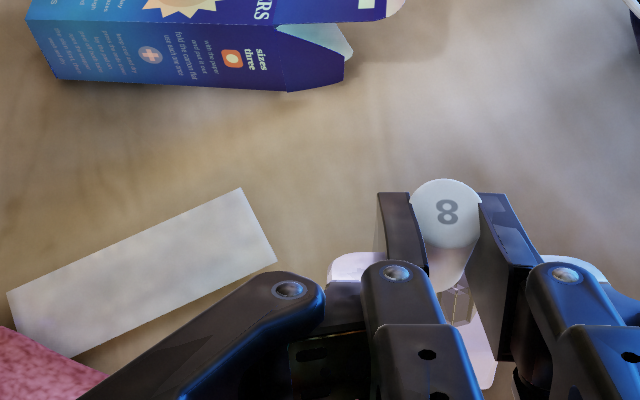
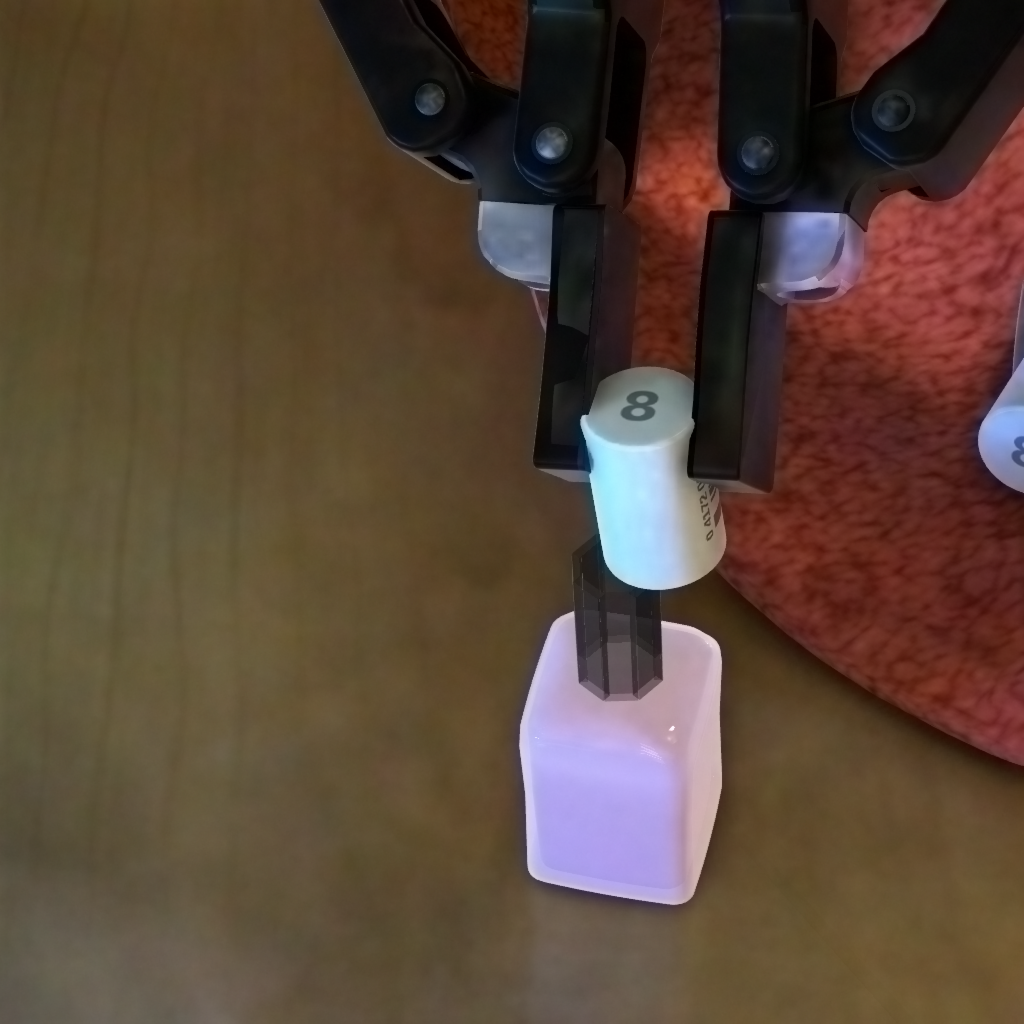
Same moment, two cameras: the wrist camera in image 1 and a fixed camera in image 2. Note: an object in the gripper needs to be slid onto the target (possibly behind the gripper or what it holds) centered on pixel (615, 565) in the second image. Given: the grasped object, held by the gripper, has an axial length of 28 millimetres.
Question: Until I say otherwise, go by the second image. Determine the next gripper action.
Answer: Tilt the object's upper end 6° to the right and 4° nearer to the camera, pivoting on its leading end. Shift the object 7 mm to the left and 2 mm further from the camera. Then slide it straight on.
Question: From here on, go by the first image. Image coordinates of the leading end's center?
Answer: [429, 259]
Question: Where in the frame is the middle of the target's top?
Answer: [458, 270]
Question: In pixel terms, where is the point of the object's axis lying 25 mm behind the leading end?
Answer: [445, 217]
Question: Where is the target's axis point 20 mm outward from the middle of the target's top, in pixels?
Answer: [462, 236]
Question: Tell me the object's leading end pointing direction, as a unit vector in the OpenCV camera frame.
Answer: [-0.01, 0.45, 0.89]
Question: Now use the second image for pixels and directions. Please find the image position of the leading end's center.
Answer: [664, 546]
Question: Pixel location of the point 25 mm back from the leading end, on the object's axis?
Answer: [642, 418]
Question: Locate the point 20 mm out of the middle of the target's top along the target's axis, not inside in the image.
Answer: [612, 472]
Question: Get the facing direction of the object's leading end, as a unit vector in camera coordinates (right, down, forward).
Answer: [0.15, 0.71, 0.69]
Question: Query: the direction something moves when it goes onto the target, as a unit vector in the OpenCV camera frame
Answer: [0.05, 0.66, 0.75]
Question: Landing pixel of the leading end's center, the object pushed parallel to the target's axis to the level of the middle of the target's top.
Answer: [665, 575]
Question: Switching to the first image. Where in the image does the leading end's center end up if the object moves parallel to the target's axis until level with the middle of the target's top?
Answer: [428, 270]
